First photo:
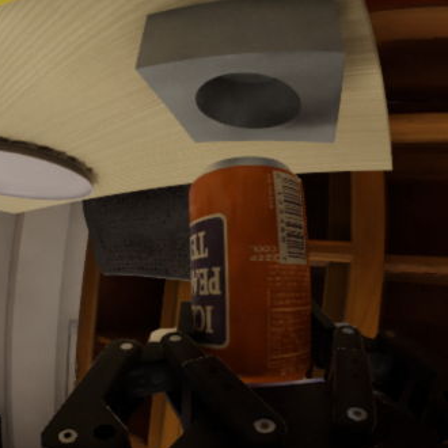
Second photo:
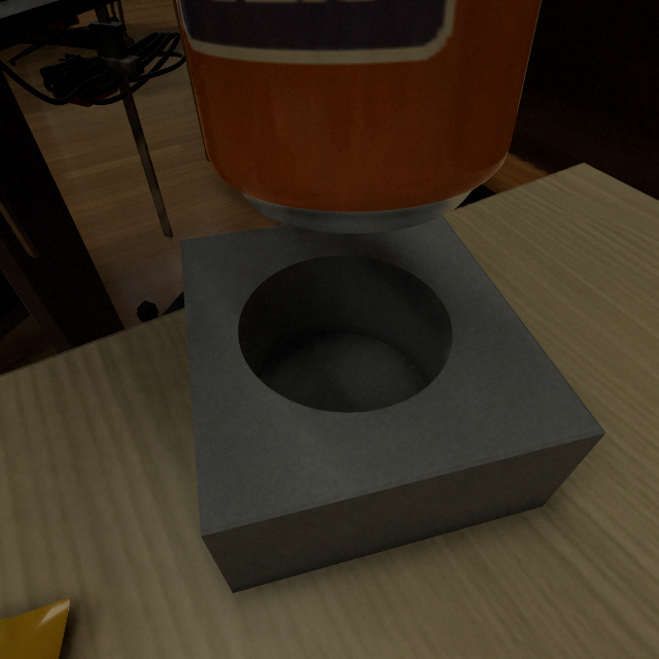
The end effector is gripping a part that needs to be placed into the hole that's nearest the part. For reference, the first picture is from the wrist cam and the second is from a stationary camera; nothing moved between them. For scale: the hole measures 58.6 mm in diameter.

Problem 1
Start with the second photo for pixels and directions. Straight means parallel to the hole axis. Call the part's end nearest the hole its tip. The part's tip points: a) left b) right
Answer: b

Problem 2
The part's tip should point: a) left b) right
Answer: a

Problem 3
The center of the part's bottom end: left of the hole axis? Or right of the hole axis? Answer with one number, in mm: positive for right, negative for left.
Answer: 0.9

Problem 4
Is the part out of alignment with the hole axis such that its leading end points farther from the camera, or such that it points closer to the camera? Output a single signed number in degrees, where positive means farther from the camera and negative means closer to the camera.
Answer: -7.1

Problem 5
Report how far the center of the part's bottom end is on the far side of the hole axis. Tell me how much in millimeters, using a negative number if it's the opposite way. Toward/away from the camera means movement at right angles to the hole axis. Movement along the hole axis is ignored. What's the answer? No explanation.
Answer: 0.0
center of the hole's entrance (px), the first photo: (248, 104)
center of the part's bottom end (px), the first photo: (244, 174)
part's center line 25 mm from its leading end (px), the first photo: (248, 221)
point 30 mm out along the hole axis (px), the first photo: (246, 151)
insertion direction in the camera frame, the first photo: [0.11, -0.99, 0.03]
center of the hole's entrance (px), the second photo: (345, 321)
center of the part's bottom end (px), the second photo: (355, 181)
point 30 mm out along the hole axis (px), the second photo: (349, 231)
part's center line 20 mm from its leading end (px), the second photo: (355, 74)
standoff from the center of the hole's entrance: 42.5 mm
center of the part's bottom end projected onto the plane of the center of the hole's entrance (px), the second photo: (348, 322)
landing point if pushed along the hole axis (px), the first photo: (248, 105)
